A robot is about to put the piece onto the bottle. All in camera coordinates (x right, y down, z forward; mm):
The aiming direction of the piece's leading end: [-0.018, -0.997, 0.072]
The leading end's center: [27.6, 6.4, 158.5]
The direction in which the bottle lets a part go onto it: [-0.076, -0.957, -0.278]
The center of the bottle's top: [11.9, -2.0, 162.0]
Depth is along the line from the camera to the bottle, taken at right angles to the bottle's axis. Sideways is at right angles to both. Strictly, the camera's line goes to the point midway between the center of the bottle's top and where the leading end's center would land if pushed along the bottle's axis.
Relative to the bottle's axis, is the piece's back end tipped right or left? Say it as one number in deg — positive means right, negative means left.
-1

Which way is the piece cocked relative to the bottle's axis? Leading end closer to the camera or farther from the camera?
farther

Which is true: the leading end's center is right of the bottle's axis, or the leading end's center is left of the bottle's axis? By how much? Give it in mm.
16 mm right

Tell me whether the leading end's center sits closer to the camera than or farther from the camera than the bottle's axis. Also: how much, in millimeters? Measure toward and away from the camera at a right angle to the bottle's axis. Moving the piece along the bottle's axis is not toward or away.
4 mm closer
